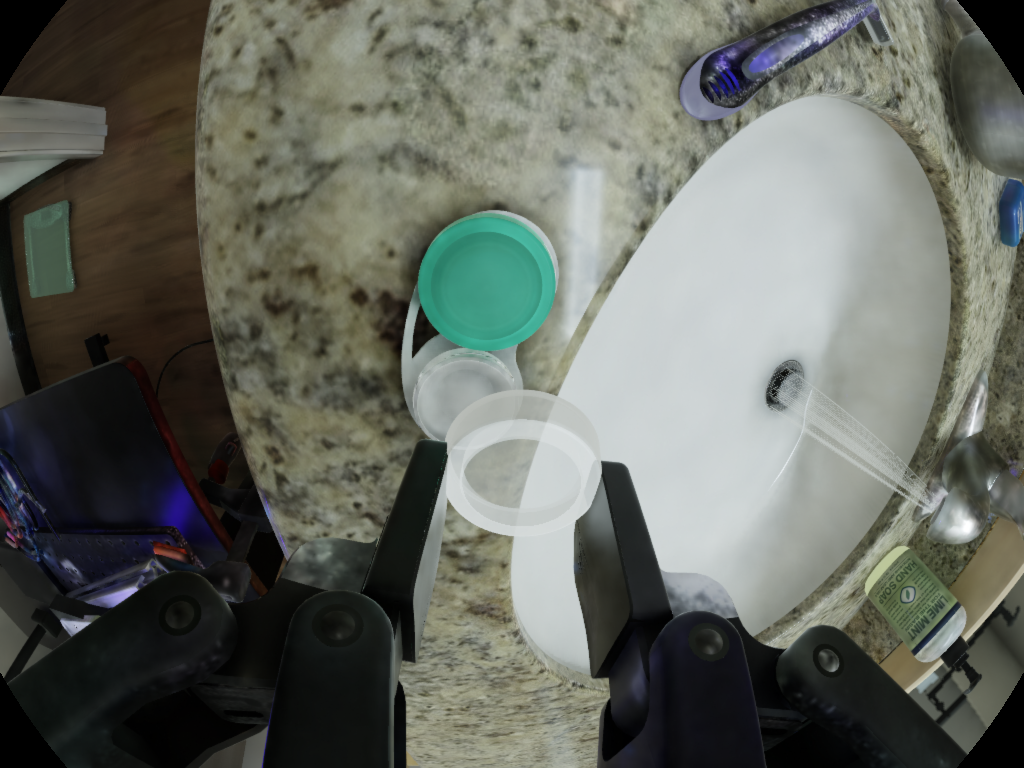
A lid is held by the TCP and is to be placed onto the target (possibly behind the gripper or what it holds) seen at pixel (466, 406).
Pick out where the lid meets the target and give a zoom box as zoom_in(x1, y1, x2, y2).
zoom_in(340, 240, 650, 550)
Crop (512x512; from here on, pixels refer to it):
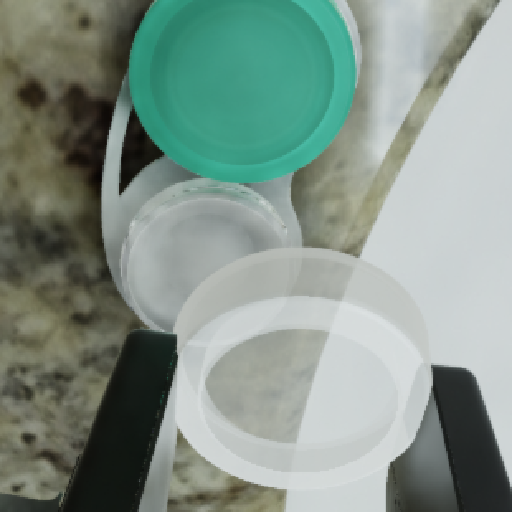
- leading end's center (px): (300, 359)
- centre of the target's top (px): (208, 274)
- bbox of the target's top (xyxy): [120, 192, 295, 347]
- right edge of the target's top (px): (295, 257)
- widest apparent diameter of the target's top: 175 px
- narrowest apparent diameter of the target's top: 155 px
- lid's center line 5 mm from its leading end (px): (300, 385)
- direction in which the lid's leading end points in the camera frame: [0.03, -0.47, 0.88]
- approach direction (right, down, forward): [-0.15, -0.41, 0.90]
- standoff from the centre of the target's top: 24.5 mm
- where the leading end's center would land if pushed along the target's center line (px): (273, 268)

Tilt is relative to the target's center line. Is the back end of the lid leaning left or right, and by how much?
Left, 10°

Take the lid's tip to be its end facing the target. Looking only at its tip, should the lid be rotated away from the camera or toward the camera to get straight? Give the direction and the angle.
Away from the camera, 2°
